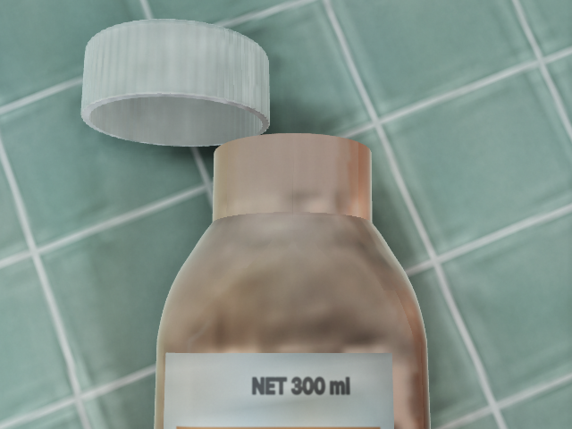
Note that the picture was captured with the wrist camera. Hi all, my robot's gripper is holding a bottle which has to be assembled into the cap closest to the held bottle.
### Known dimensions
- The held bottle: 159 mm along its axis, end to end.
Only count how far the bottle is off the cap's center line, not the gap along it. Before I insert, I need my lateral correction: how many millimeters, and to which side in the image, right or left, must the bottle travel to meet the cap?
25 mm, left
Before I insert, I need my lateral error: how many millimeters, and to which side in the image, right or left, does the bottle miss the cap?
25 mm, right
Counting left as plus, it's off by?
-25 mm
